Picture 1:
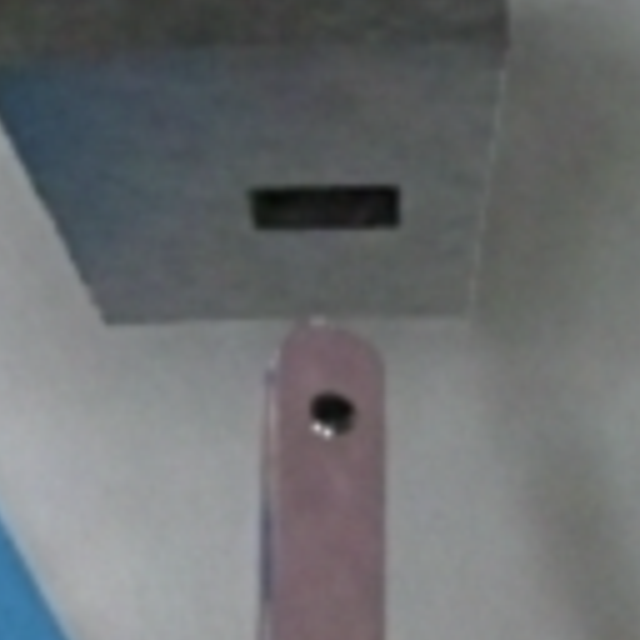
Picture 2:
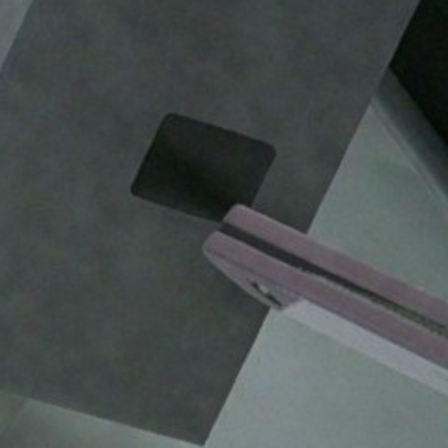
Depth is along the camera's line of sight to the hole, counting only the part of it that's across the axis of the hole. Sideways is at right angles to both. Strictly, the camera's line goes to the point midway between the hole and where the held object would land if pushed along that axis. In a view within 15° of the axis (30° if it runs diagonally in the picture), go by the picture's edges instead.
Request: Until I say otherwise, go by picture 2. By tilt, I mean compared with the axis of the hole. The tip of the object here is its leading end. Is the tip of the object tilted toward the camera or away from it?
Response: away

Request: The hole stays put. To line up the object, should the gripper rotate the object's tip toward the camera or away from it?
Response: Rotate the tip 5° toward the camera.

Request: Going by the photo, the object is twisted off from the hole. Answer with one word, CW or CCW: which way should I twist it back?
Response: CCW

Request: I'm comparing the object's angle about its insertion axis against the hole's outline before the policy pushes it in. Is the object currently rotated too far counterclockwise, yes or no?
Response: No.

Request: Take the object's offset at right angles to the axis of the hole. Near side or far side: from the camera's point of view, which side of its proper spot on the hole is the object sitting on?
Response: Far side

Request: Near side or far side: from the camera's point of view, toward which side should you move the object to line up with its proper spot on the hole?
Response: Near side

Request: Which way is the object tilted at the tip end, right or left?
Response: Left

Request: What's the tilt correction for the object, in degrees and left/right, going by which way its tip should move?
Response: 11° right

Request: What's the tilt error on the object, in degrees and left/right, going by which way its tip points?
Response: 11° left

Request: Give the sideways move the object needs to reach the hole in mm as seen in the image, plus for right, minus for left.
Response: +3 mm

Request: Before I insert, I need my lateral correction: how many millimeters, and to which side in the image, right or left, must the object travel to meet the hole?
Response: 3 mm, right
